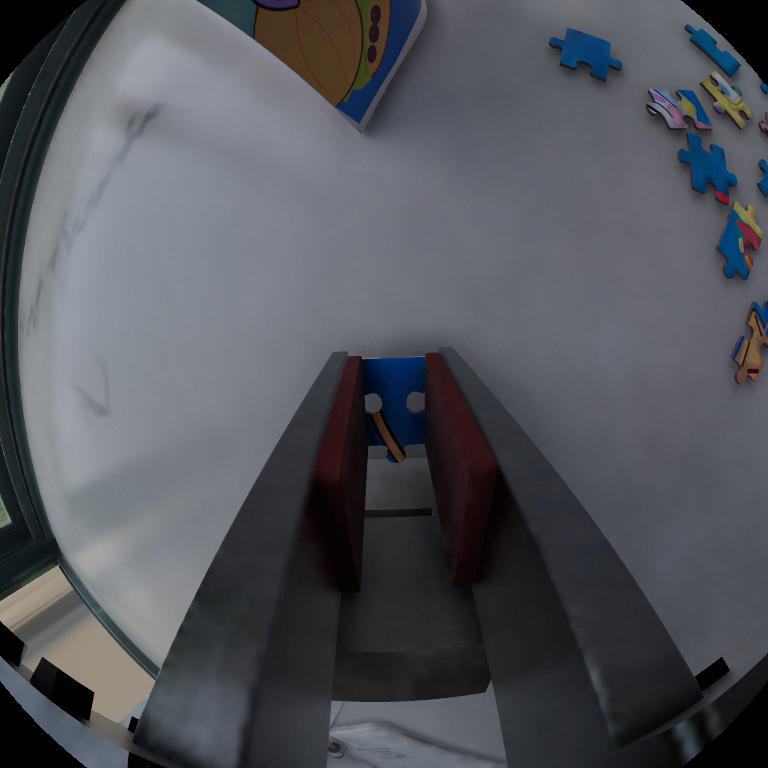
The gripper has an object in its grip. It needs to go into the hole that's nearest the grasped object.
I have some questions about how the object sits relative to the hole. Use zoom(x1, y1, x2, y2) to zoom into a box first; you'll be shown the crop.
zoom(290, 340, 570, 620)
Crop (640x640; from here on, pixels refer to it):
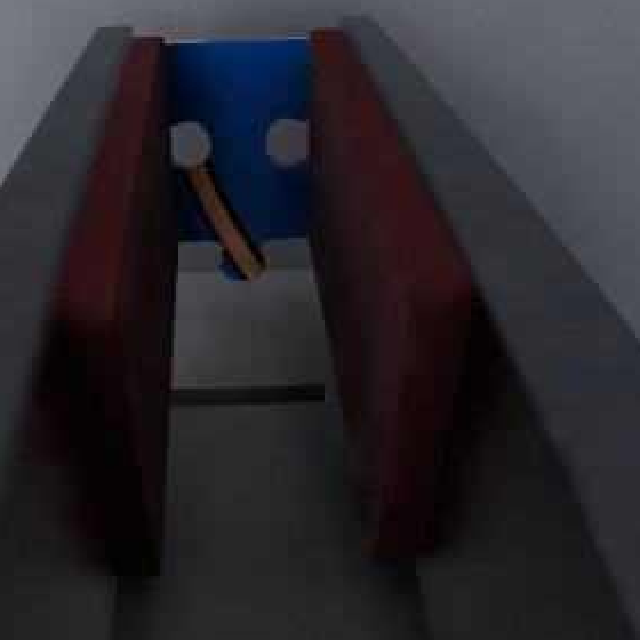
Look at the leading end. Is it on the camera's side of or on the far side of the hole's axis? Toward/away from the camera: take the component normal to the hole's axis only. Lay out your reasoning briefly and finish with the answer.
Leading end at (243, 277), hole at (242, 396)
Gap along the axis ≈ 7.5 mm
Pushed straight in, it lands at (243, 339)
Its miss has a component of 55.9 px away from the camera
Scale that way ≈ 5.21 px/mm
Offset = 55.9 / 5.21 = 10.7 mm
=> Far side
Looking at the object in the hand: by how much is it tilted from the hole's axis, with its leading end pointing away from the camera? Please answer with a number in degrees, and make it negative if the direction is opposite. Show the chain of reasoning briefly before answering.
If it were straight, the object would be seen about 64° from end-on
It's seen about 64° from end-on
Its tail end leans 64 - 64 = 0°
=> 0
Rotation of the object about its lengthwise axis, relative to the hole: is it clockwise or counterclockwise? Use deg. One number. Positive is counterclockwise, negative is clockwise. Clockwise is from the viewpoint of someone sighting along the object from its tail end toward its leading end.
-3
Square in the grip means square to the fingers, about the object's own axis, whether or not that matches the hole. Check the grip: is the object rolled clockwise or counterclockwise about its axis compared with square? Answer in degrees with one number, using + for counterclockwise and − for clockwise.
-2
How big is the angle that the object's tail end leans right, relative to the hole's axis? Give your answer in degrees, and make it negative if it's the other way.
-2
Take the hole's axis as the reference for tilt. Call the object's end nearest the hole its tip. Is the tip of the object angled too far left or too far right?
Too far right
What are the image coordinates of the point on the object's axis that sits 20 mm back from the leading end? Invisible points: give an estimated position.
(236, 89)
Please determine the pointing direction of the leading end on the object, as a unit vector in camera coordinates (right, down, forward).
[0.05, 0.97, 0.22]
